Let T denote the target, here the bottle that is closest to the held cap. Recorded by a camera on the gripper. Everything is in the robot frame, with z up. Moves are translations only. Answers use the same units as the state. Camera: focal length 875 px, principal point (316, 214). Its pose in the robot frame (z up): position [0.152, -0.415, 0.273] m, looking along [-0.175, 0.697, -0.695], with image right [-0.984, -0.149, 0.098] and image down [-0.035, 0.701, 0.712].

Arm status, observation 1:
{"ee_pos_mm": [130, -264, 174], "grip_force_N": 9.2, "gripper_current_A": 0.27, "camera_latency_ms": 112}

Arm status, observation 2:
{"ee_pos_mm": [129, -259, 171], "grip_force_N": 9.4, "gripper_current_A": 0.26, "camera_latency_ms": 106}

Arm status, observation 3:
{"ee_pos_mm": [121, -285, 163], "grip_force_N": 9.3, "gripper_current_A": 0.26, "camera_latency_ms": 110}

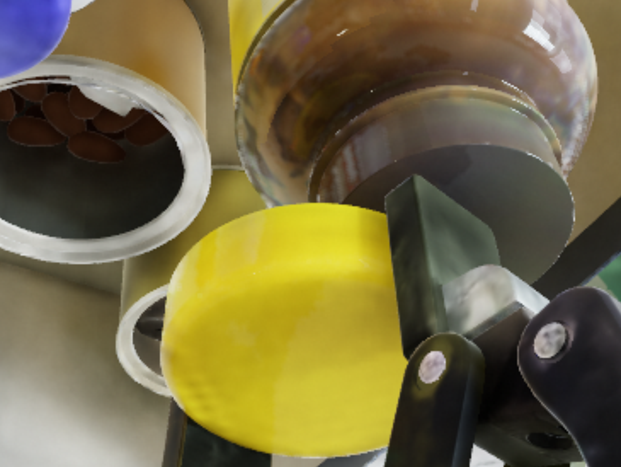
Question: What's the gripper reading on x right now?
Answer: 121 mm

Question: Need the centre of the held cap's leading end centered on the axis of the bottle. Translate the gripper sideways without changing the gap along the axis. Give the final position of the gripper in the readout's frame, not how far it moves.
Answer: [95, -295, 163]

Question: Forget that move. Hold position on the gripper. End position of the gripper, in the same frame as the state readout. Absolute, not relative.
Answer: [121, -285, 163]

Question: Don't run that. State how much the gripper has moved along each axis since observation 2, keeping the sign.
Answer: [-8, -26, -8]
